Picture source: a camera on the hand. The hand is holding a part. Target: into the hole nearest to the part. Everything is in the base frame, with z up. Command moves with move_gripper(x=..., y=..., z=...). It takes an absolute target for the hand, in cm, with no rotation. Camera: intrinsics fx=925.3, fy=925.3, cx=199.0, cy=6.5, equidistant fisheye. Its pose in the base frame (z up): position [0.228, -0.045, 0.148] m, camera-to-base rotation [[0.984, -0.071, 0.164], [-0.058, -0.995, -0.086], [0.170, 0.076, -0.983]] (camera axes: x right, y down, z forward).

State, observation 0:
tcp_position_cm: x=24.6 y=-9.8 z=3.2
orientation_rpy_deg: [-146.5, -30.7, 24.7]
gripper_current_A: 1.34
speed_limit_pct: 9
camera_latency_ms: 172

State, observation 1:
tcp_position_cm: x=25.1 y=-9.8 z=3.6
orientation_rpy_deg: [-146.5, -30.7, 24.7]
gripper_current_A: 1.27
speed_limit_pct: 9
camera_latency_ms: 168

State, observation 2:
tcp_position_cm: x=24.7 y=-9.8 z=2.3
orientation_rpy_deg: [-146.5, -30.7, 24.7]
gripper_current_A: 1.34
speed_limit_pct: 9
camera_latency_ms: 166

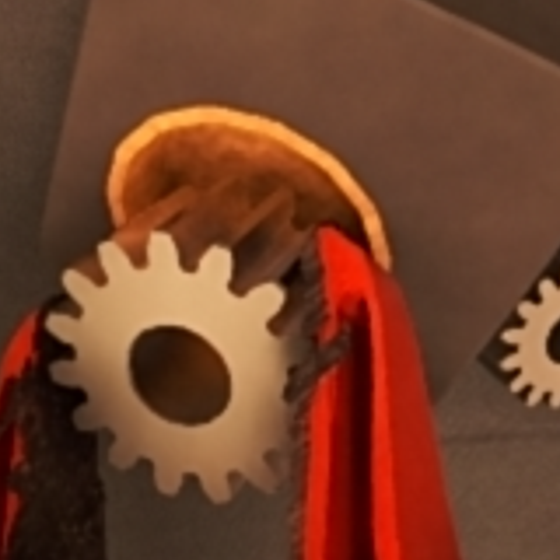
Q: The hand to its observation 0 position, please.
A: move_gripper(x=24.6, y=-9.8, z=3.2)
